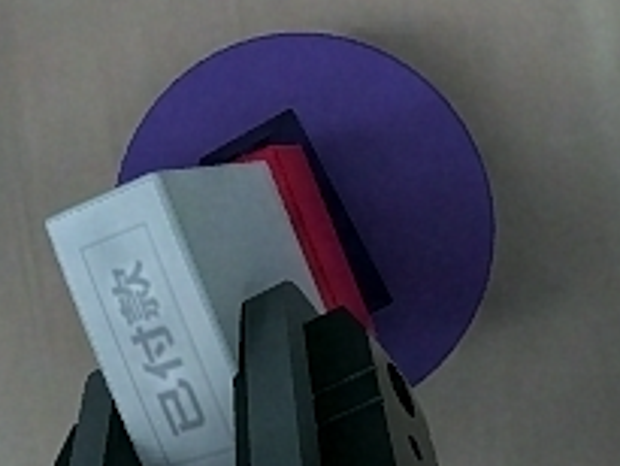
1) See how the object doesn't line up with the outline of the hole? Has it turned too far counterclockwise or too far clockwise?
clockwise
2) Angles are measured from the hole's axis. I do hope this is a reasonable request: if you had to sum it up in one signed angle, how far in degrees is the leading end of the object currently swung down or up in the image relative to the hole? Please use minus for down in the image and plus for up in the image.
+2°
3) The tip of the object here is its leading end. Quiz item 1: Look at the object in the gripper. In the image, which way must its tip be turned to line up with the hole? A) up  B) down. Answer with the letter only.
B
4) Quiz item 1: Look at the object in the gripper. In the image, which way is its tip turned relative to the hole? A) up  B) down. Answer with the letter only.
A
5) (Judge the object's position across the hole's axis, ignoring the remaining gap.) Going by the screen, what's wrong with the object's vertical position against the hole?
It's low
